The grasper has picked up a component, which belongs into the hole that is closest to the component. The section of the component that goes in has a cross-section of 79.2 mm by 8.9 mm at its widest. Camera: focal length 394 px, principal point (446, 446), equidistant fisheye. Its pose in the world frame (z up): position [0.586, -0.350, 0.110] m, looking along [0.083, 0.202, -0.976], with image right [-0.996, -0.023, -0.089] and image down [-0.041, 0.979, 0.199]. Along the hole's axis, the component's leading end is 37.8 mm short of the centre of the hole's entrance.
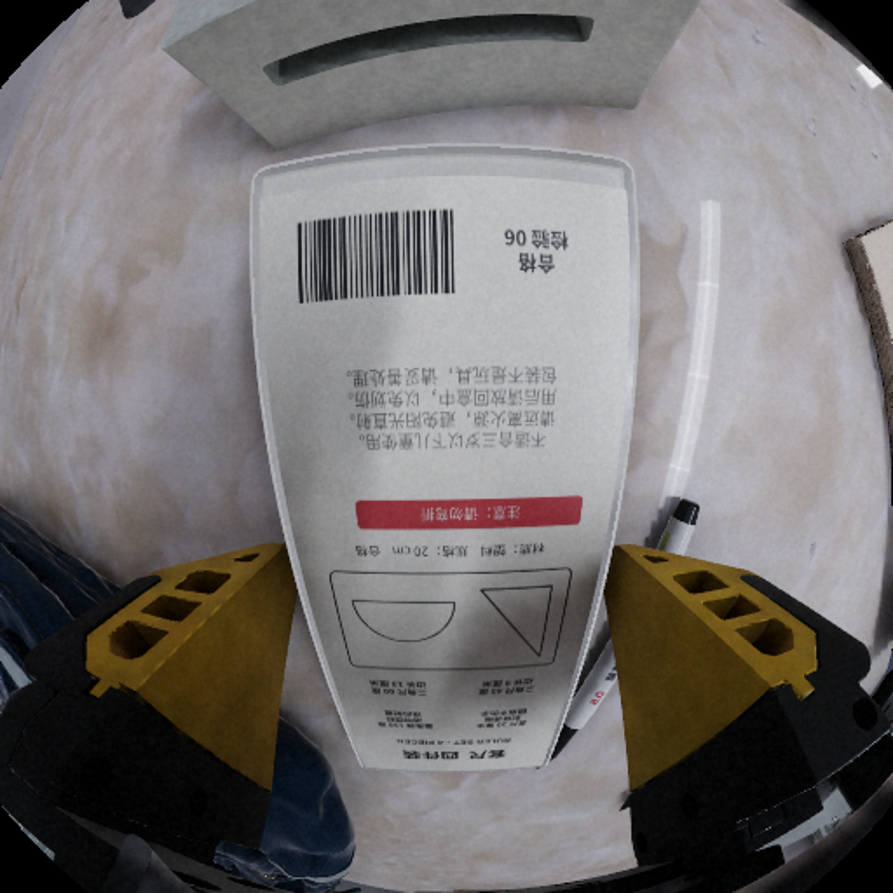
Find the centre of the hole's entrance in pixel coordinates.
(425, 35)
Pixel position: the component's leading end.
(442, 148)
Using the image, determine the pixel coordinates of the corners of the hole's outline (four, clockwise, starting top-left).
(259, 67), (595, 17), (587, 42), (276, 87)
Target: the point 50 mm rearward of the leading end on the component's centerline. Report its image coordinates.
(446, 386)
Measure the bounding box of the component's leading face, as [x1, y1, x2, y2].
[254, 157, 632, 176]
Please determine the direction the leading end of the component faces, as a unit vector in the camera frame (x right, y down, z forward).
[-0.02, -0.95, -0.32]
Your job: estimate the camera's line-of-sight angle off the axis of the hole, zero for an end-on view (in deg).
41°
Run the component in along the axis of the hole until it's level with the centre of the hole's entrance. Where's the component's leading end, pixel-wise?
(424, 34)
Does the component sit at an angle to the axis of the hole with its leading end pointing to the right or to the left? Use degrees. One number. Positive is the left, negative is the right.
-6
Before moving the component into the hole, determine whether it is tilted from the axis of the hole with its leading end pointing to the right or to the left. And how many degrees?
Right, 6°
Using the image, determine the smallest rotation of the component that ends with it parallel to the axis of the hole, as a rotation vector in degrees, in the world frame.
[7, 1, 6]
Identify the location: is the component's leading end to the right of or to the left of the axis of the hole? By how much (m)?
0.000 m
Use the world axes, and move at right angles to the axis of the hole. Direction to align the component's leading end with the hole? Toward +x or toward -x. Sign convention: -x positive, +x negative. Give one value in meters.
0.000
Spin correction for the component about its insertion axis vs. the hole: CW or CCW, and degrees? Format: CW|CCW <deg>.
CCW 4
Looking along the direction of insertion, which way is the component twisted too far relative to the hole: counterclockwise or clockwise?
clockwise
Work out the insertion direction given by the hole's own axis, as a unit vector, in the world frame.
[0.14, -0.99, 0.00]
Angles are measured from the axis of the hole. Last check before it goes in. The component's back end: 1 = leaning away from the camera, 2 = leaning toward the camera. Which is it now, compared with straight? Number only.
1
